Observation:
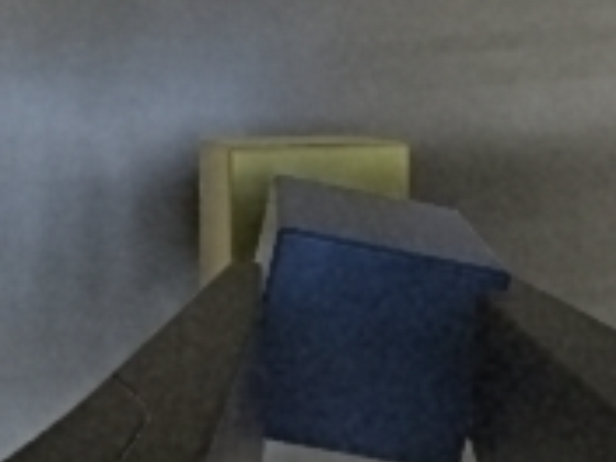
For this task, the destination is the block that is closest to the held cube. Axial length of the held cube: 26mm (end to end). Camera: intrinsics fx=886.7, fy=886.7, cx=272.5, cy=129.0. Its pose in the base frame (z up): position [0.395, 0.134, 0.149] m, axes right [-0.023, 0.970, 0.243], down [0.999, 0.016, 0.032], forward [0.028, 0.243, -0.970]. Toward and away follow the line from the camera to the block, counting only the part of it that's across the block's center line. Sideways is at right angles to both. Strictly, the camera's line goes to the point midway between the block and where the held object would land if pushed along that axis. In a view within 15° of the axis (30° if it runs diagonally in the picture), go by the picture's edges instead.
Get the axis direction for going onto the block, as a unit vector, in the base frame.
[0.00, 0.00, -1.00]

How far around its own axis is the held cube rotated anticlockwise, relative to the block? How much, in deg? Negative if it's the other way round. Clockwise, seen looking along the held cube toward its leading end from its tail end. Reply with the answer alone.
-12

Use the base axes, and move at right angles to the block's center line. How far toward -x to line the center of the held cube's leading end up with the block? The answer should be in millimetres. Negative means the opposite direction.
4

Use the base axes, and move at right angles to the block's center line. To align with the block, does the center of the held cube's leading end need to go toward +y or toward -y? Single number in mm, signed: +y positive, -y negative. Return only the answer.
-1

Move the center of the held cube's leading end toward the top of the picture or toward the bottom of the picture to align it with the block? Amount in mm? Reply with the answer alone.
Up, 3 mm

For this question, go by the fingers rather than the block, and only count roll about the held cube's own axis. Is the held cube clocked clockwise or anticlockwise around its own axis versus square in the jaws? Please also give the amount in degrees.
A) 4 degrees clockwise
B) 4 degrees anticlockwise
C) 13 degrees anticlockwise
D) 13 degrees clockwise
D

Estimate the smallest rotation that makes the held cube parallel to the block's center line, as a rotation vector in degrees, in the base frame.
[-13, -9, 0]

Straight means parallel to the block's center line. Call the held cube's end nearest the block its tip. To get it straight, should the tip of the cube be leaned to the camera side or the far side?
Lean it 7° to the camera side.

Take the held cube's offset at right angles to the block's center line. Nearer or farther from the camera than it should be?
farther

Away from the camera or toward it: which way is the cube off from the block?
away

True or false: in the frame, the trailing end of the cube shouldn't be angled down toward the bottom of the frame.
True

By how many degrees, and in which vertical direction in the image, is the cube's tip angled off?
14° up

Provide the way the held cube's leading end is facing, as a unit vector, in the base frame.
[-0.15, 0.22, -0.96]

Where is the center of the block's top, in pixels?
(323, 238)

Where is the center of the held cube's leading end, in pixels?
(347, 274)

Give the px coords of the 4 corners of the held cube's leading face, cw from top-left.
(274, 171), (459, 209), (417, 373), (237, 339)

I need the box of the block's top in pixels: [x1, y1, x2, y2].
[228, 141, 412, 339]

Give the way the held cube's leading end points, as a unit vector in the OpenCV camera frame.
[-0.02, -0.18, 0.98]

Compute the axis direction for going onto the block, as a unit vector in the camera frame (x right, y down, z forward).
[-0.24, -0.03, 0.97]

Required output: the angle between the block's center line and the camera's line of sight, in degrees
19 degrees

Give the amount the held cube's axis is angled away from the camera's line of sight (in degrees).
20 degrees

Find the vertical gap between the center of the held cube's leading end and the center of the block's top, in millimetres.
8 mm

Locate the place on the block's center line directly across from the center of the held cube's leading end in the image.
(340, 247)

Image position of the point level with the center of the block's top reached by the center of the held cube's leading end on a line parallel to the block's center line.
(329, 264)
